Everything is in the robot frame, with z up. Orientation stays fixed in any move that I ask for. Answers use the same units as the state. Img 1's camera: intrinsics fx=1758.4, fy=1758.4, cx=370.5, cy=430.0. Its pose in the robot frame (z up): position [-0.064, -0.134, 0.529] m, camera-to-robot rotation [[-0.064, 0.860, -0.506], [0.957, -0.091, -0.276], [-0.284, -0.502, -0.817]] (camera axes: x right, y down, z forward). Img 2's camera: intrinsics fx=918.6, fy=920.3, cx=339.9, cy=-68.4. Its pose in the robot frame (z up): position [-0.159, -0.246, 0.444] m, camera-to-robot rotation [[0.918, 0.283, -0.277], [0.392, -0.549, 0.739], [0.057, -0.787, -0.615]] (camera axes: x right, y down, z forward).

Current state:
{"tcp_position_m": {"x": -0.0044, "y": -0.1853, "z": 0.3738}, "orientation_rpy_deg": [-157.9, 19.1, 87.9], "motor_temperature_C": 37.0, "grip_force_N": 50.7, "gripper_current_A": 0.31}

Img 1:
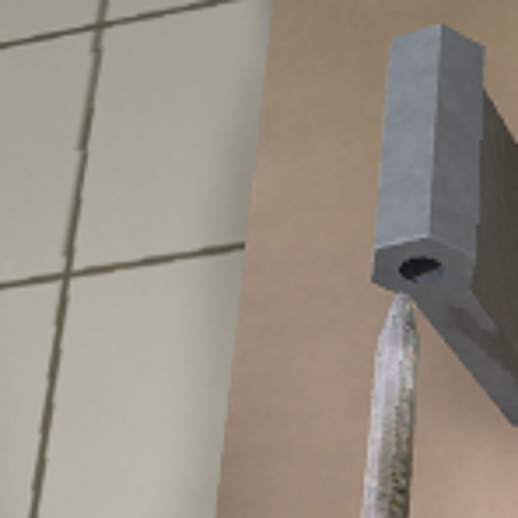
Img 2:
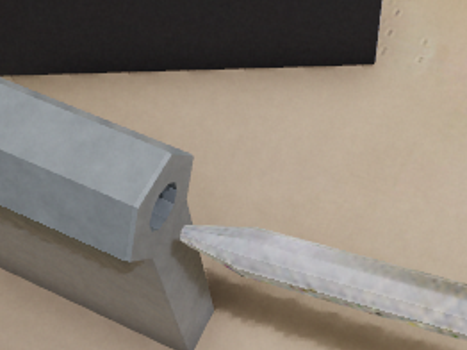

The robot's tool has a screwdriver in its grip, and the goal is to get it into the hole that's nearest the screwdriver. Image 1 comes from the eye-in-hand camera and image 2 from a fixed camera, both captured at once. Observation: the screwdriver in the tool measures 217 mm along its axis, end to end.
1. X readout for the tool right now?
-0.0044 m
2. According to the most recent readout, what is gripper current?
0.31 A
